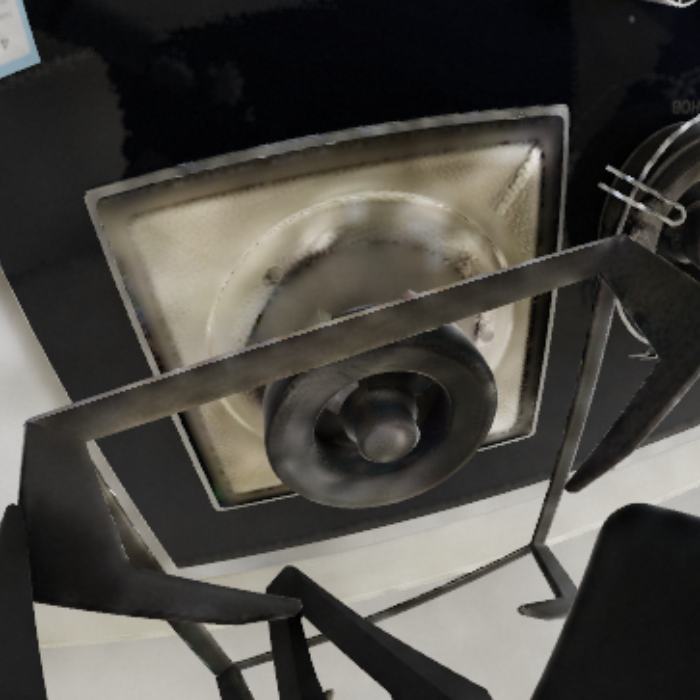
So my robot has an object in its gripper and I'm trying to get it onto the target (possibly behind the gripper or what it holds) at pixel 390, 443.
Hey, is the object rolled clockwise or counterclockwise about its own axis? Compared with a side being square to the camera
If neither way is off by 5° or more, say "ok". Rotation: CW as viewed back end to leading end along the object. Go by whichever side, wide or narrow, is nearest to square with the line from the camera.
clockwise
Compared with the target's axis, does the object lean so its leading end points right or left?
left
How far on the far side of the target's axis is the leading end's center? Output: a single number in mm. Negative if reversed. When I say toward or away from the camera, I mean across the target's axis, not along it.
-7.4
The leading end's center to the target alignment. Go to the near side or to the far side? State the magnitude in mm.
far side, 7.4 mm
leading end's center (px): [385, 516]
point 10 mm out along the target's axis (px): [395, 458]
